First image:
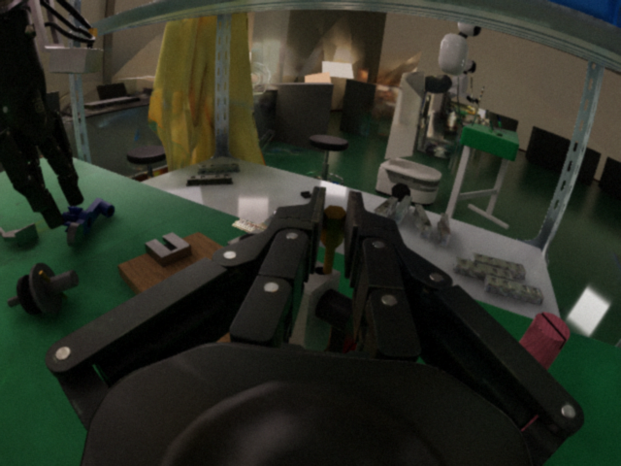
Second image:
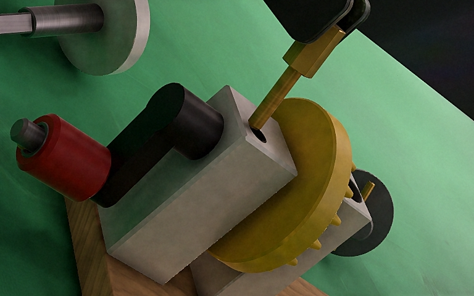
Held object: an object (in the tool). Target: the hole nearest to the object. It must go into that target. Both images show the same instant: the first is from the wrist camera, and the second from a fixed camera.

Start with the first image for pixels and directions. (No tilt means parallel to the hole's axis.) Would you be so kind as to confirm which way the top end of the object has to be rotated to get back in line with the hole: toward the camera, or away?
Away

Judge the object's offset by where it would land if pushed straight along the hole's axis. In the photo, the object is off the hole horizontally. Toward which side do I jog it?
The left side

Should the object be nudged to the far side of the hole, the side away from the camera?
Yes

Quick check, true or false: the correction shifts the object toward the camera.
False

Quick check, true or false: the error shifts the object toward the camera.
True
